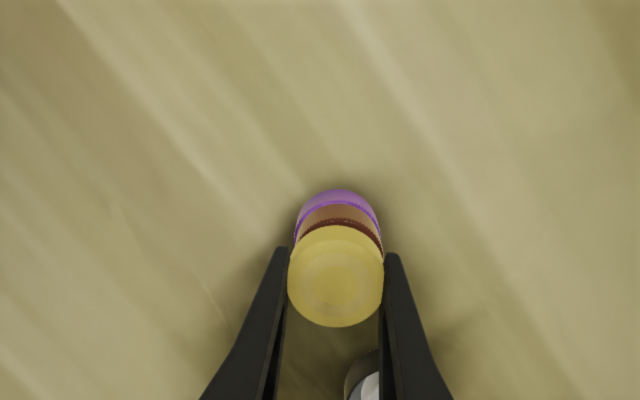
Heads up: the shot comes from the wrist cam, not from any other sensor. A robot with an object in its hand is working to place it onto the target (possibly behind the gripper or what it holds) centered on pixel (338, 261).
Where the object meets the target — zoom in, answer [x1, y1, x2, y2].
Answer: [260, 160, 440, 340]
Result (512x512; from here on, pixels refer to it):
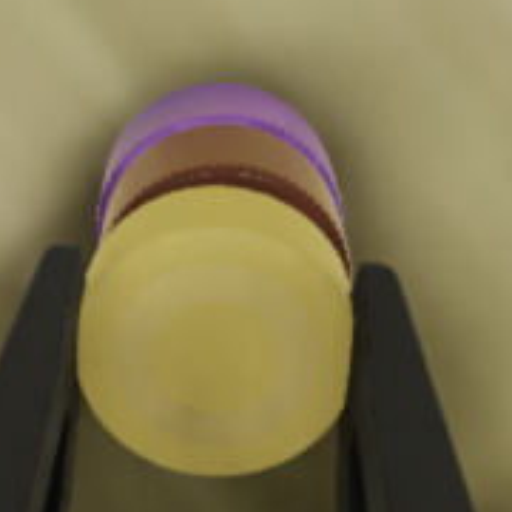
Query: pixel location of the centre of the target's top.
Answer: (223, 289)
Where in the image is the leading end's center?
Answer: (216, 309)
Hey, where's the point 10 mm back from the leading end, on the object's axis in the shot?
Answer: (215, 356)
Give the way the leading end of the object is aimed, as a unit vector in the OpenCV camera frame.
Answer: [0.05, -0.32, 0.95]
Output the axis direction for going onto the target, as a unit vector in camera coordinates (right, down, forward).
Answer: [0.03, -0.27, 0.96]
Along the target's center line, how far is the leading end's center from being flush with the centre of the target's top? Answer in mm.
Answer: 4.3 mm
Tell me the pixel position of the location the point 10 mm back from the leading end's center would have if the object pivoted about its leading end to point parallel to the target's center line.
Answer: (217, 351)
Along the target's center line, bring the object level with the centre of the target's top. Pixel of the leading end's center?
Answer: (216, 294)
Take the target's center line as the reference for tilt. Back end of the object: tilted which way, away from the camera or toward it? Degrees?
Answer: Away from the camera, 3.3°
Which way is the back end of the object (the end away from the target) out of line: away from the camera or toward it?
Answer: Away from the camera
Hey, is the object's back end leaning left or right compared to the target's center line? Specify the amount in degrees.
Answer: 1.4° left
